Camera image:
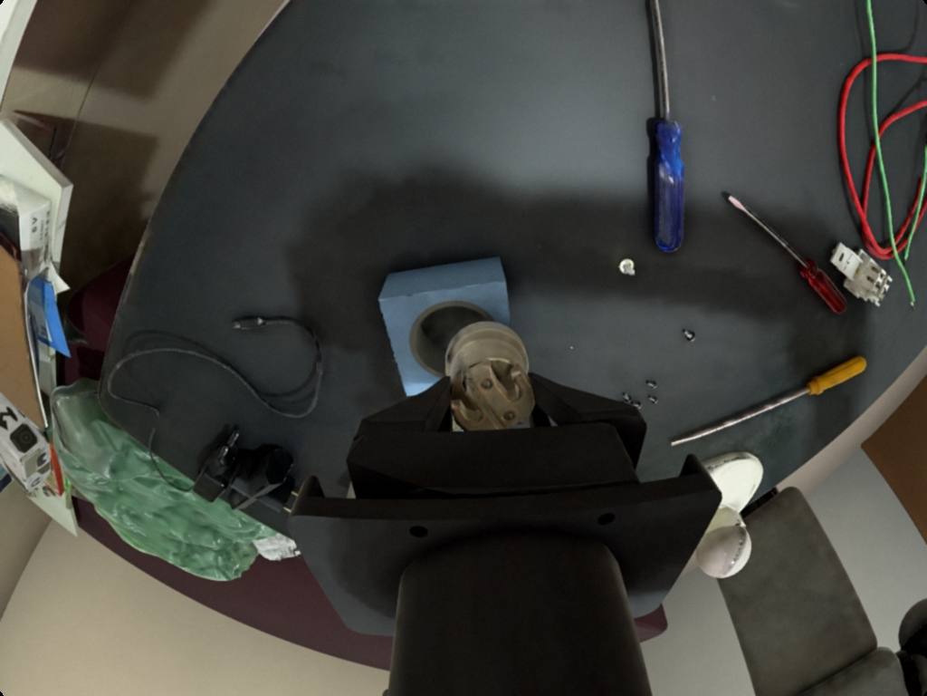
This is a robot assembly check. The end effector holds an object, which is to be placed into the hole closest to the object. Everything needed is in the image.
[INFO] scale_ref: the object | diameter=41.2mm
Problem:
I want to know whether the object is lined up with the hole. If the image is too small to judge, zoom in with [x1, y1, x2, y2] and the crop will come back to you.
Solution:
[370, 270, 580, 480]
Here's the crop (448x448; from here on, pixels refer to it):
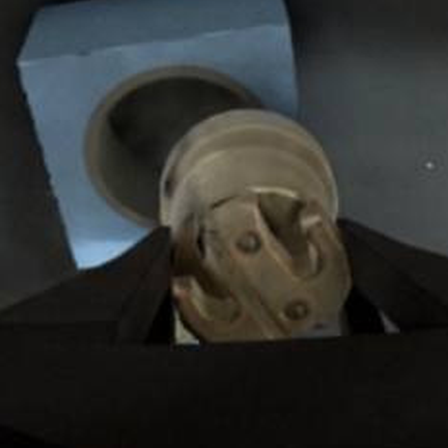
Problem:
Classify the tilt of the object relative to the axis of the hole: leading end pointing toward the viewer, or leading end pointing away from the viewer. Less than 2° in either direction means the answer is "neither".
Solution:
Away
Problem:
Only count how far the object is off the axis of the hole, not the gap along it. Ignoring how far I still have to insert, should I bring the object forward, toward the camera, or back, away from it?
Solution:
I should bring it forward.
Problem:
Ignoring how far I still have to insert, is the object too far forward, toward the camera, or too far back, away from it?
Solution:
It's too far back.
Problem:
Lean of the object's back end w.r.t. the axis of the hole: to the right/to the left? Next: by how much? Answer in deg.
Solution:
0°
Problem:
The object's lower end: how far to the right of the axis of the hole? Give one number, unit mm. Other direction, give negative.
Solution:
15.3
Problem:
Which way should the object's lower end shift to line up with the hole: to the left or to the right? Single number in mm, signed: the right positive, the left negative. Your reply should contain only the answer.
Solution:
-15.3
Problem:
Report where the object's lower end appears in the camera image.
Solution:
(246, 189)
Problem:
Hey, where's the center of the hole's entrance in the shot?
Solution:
(181, 154)
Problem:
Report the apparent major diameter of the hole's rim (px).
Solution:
172 px
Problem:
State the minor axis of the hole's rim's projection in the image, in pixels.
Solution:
148 px
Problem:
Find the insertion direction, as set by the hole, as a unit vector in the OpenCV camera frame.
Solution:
[-0.01, -0.54, 0.84]
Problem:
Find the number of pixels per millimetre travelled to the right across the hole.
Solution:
4.1
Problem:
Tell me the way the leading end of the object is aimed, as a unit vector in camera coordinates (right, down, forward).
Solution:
[0.00, -0.40, 0.91]
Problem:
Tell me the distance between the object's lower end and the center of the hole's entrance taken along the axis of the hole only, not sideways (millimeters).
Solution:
10.1 mm
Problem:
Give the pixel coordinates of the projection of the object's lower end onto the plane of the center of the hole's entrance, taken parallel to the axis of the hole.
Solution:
(244, 166)
